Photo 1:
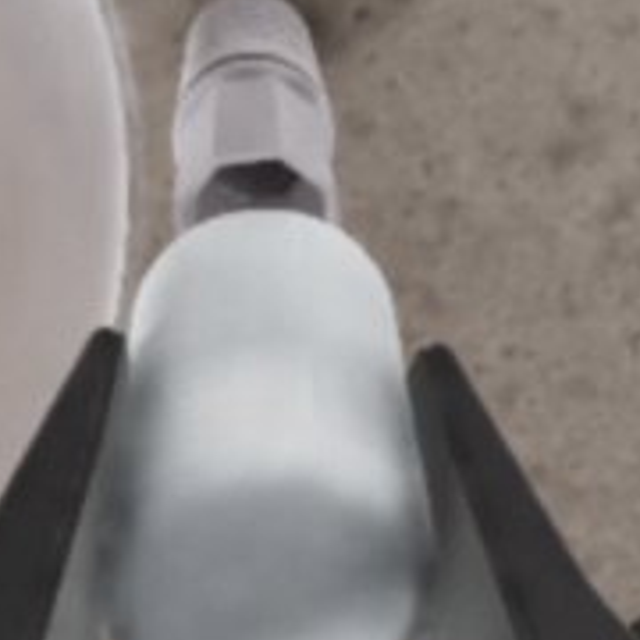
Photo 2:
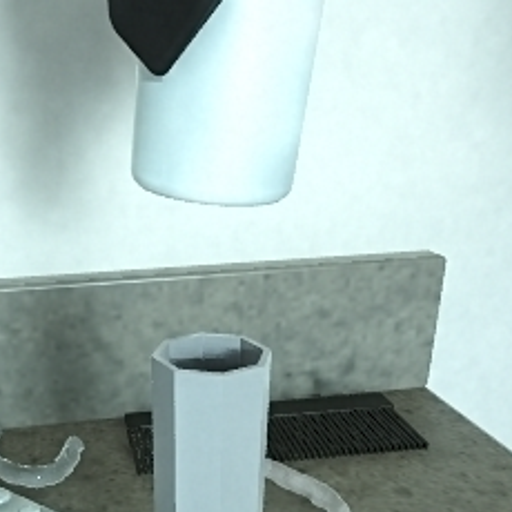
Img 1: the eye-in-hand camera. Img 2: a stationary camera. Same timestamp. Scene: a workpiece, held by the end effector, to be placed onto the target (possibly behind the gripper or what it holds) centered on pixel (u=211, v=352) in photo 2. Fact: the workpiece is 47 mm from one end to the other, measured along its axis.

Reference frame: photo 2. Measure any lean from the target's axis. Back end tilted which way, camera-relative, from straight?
Toward the camera.
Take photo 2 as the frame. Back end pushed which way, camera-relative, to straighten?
Away from the camera.
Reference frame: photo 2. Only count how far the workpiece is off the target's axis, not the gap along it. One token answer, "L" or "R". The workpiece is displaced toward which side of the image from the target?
L
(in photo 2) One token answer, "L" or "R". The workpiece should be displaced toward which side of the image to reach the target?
R
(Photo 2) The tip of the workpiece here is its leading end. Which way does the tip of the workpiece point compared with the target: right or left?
Left
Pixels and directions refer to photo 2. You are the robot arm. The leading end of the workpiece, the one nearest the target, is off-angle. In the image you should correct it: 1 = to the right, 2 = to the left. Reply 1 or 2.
1
